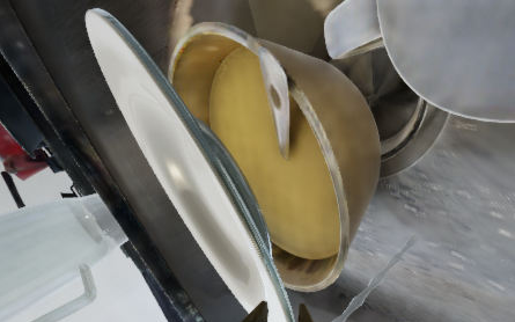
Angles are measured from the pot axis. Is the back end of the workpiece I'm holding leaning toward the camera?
No.
